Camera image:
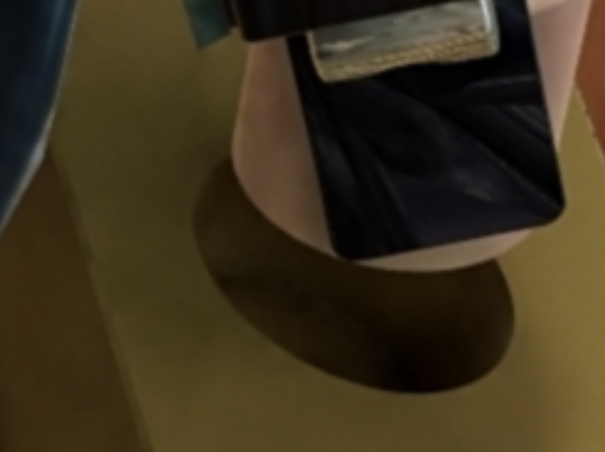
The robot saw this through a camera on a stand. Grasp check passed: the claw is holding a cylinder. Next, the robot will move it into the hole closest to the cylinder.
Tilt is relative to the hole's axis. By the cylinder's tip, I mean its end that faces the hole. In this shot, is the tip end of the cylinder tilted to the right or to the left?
It's tilted to the right.
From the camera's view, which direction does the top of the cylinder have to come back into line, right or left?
Right
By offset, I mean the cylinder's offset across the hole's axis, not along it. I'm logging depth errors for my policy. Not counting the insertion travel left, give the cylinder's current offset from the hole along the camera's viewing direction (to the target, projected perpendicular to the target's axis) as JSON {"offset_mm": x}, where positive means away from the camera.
{"offset_mm": 1.1}
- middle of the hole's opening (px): [354, 266]
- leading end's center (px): [388, 172]
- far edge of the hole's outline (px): [403, 174]
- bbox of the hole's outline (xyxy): [192, 144, 514, 392]
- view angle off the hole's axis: 52.7°
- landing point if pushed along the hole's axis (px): [345, 253]
